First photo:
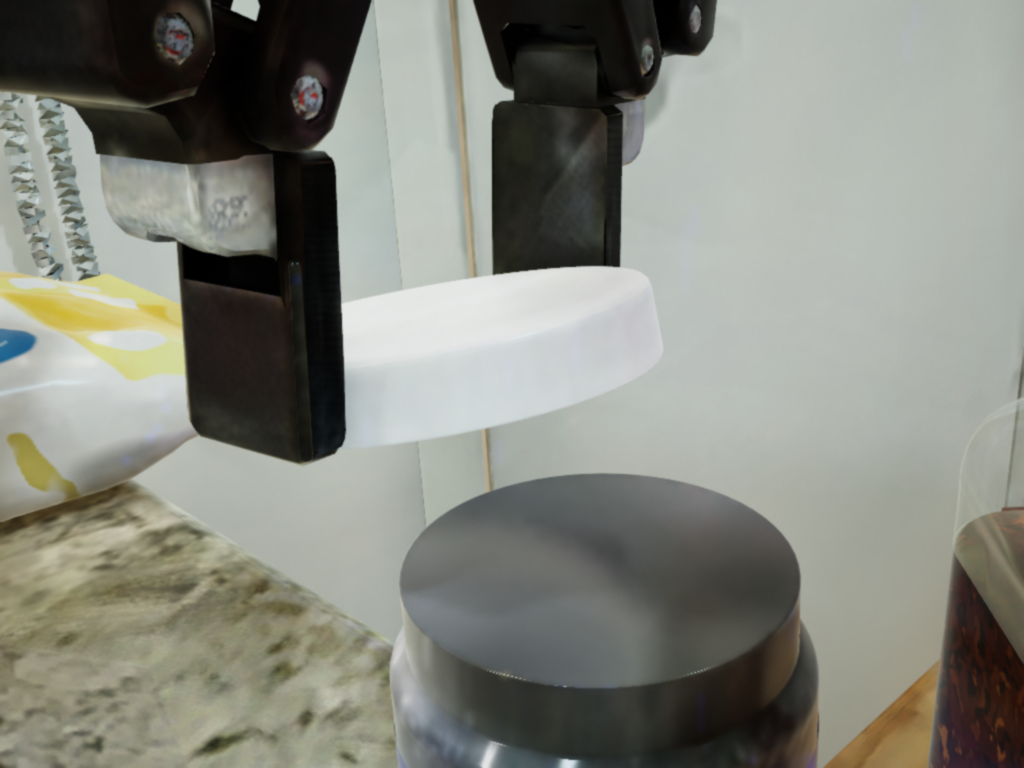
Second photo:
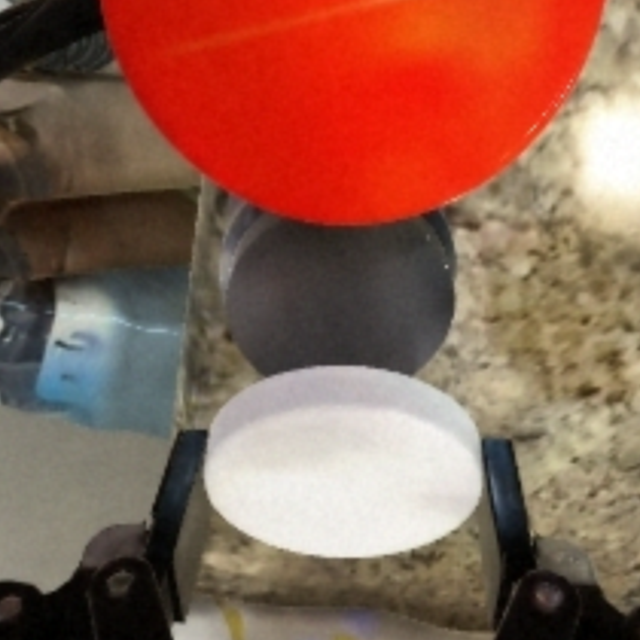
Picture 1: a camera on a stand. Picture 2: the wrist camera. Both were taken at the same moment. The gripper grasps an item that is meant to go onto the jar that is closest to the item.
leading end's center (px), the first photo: (446, 384)
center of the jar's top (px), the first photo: (596, 562)
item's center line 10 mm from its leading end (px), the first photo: (433, 319)
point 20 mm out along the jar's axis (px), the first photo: (592, 439)
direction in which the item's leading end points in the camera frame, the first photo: [0.17, 0.96, 0.21]
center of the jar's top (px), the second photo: (342, 311)
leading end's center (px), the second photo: (344, 452)
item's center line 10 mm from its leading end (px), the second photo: (342, 488)
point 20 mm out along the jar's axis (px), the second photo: (347, 360)
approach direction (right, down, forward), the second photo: [-0.08, -0.55, 0.83]
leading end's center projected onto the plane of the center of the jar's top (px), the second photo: (339, 390)
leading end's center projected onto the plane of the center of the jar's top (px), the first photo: (457, 519)
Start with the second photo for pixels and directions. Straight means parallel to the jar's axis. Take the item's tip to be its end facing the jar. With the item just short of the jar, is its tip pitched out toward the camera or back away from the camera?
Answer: Out toward the camera
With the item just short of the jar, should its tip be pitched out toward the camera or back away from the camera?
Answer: Back away from the camera
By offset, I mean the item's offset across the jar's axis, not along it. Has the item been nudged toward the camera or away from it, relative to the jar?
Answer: Away from it
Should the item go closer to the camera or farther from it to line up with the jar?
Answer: Closer
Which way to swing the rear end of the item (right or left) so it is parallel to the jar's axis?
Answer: right
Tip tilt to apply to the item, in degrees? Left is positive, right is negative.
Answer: +6°
